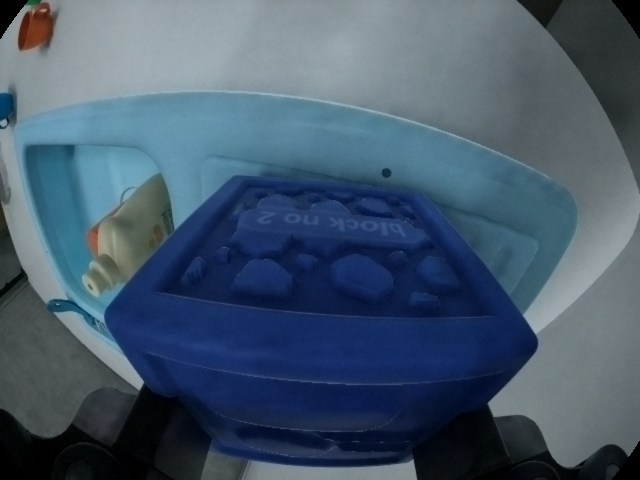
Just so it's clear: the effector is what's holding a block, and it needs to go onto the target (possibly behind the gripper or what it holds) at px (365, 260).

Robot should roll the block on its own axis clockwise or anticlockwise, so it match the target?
clockwise

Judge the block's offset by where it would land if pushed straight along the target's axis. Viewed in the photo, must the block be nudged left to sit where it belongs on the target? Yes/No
No

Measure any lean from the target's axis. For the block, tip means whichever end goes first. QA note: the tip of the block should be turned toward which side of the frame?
Right

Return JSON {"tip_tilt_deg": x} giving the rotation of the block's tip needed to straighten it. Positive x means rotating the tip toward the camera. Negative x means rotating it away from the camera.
{"tip_tilt_deg": 2}

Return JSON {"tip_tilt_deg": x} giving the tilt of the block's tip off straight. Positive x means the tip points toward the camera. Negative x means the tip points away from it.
{"tip_tilt_deg": -2}

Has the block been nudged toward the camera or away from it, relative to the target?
Toward it

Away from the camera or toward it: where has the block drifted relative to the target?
Toward it
